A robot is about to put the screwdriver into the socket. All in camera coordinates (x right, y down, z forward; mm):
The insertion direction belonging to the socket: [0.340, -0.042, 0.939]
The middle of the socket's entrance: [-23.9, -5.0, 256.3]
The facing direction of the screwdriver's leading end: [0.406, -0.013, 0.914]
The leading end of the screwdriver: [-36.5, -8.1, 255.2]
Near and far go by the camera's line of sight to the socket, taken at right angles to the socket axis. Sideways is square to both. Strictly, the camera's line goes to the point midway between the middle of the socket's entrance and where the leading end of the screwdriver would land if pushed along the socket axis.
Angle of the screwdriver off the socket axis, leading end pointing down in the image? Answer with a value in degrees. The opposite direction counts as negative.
2
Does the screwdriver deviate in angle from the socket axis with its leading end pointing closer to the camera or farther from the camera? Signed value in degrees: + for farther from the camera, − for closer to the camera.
-4
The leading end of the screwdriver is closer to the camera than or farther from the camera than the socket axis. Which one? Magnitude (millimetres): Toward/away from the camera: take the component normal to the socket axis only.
farther, 11 mm
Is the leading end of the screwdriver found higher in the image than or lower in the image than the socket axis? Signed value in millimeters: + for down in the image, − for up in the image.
-4
